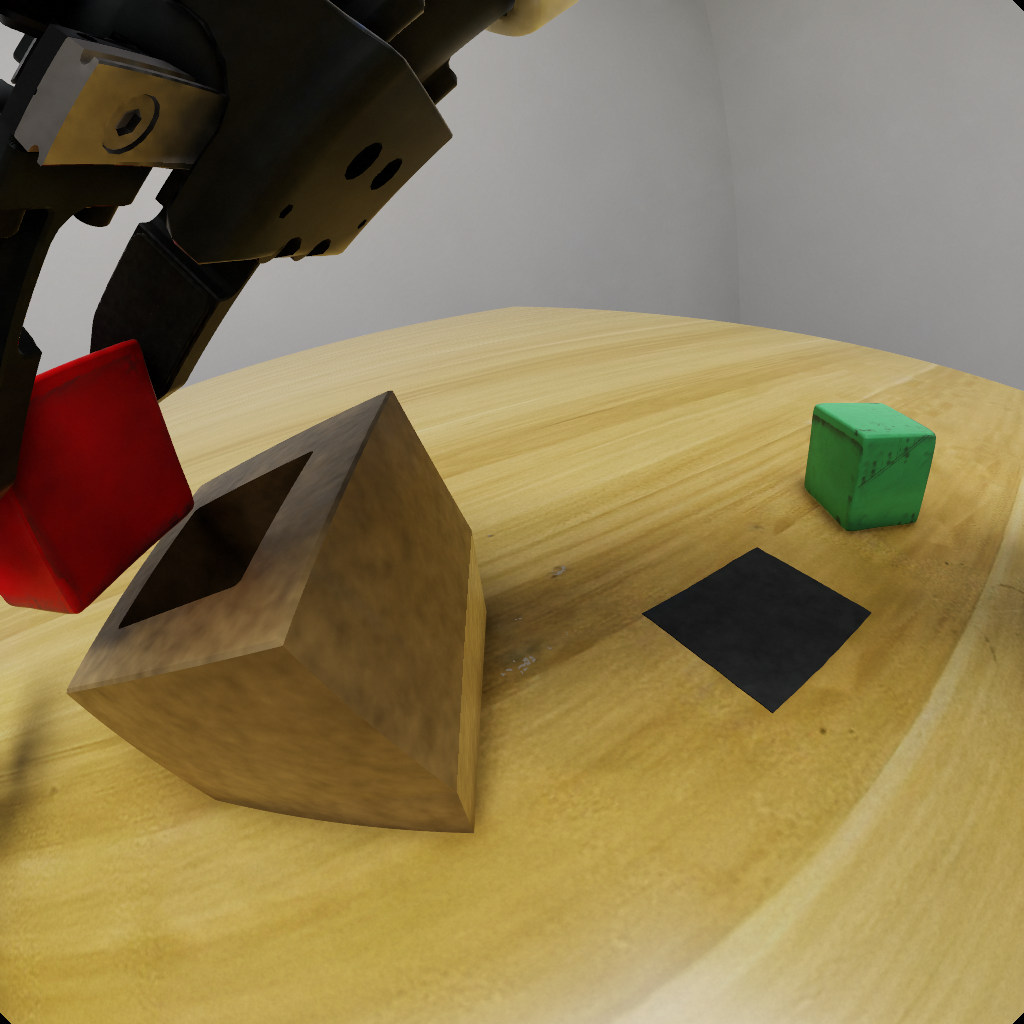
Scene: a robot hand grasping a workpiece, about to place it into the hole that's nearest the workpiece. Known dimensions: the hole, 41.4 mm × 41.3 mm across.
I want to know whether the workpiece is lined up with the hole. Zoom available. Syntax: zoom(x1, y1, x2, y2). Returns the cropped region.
zoom(0, 390, 510, 900)
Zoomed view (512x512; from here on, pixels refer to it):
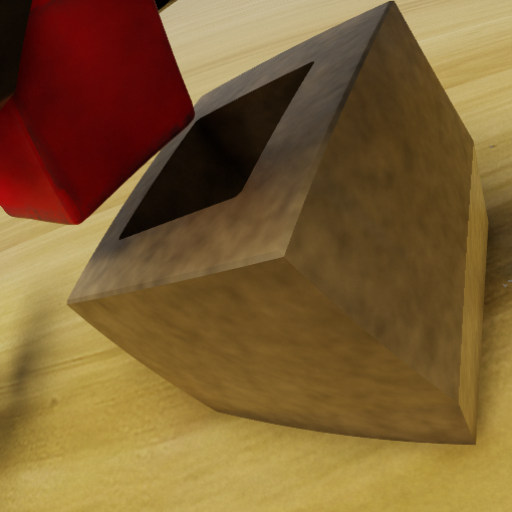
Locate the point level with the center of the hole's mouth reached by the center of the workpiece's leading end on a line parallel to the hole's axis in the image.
(128, 204)
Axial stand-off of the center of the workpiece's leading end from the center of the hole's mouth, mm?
11.1 mm
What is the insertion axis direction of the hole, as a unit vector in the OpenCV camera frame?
[0.37, 0.74, 0.56]
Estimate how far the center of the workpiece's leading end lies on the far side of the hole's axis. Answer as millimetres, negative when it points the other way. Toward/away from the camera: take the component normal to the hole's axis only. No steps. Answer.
18.4
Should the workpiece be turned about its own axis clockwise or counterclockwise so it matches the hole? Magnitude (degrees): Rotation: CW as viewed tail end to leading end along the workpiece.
counterclockwise, 6°
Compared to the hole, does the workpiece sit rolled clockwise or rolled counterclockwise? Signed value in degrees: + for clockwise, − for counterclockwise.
6
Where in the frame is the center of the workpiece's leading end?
(96, 169)
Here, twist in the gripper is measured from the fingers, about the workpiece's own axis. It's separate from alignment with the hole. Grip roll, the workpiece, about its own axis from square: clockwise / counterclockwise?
clockwise
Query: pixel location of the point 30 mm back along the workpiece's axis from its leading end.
(41, 44)
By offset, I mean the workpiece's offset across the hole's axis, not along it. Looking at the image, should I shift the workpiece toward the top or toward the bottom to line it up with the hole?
Shift it toward the top of the image.
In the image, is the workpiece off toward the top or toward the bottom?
Bottom
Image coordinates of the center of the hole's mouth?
(212, 148)
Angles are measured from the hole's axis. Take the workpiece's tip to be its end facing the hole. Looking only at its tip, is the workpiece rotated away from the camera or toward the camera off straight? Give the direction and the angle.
Away from the camera, 6°
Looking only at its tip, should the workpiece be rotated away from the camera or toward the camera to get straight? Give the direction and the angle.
Toward the camera, 6°
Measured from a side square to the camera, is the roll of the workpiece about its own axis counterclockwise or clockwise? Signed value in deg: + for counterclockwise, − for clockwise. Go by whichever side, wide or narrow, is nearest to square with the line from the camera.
28
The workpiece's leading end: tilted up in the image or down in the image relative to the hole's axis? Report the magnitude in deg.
down, 14°
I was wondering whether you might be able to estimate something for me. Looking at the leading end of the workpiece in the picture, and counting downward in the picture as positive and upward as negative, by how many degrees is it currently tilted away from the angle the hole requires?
+14°
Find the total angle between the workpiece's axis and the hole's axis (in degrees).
15°
